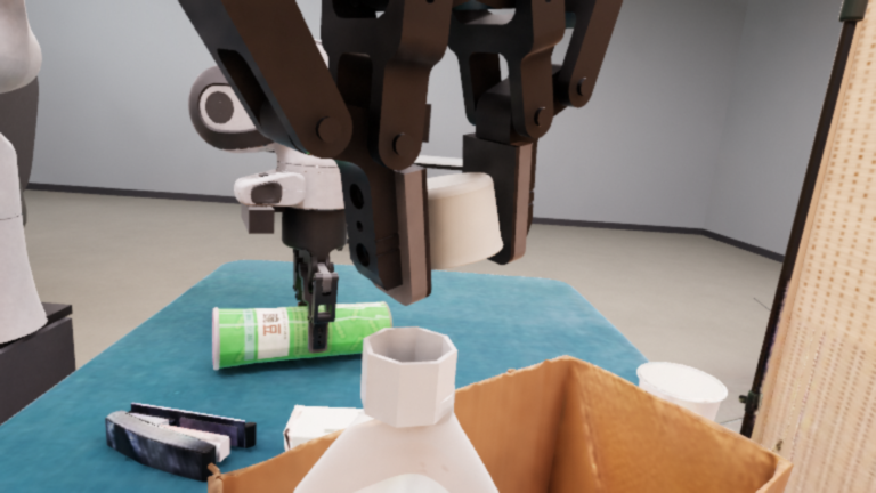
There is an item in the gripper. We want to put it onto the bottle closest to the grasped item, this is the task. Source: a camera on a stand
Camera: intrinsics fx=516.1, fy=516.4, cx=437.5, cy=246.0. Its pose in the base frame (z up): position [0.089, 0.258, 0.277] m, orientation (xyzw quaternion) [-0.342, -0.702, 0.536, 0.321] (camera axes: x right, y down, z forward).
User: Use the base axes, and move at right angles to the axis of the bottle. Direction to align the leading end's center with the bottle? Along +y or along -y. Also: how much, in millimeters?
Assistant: 1 mm +y
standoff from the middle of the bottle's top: 23 mm
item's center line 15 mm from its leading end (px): (440, 203)
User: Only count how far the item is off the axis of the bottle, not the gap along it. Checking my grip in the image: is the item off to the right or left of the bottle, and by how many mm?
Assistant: Right, 9 mm
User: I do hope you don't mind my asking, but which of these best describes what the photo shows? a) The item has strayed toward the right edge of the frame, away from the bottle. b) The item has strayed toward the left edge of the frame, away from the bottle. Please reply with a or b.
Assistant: a
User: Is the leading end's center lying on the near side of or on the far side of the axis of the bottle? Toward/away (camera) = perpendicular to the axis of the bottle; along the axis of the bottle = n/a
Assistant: far side
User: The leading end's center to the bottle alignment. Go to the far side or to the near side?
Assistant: near side
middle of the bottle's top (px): (409, 343)
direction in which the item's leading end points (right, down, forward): [0.16, 0.96, 0.24]
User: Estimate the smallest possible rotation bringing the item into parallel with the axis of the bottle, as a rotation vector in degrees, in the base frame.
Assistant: [-11, -9, 0]
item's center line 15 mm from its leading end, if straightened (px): (453, 203)
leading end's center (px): (448, 253)
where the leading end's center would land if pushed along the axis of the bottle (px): (442, 326)
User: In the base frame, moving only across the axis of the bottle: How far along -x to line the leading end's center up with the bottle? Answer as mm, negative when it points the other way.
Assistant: -18
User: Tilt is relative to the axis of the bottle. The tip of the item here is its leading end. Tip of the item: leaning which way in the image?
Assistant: Right
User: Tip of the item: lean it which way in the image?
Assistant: Left
